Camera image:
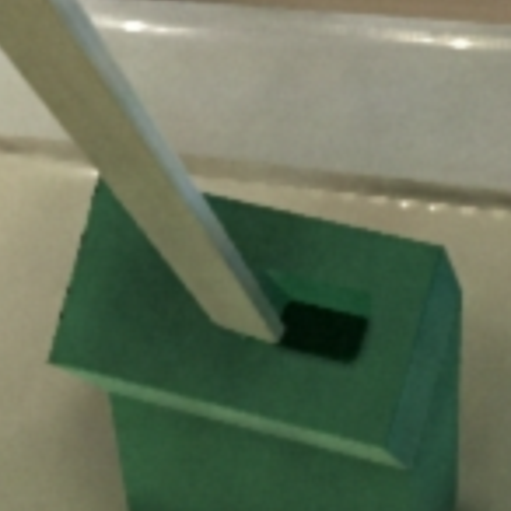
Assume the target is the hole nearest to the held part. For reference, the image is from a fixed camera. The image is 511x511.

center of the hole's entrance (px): (304, 314)
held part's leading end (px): (250, 326)
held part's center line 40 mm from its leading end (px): (76, 90)
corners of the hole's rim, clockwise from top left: (254, 265), (376, 293), (355, 365), (234, 335)
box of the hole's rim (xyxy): [234, 265, 376, 365]
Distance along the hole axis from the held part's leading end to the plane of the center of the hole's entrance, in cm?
Can't tell exactly from nearly end-on: about 0.10 to 1.30 cm. A look from the side would help.
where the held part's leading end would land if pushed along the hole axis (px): (267, 341)
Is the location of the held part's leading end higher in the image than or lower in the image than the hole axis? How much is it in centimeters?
lower, 0.17 cm
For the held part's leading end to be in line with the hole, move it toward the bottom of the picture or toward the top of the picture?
up
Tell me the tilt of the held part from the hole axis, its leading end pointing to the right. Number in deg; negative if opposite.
-1
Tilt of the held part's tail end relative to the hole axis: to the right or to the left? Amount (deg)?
right, 1 degree
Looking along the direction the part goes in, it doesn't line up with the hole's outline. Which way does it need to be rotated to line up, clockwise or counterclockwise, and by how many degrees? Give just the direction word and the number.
counterclockwise 4
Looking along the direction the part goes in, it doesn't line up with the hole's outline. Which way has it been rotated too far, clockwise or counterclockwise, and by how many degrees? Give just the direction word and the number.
clockwise 4
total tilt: 5 degrees
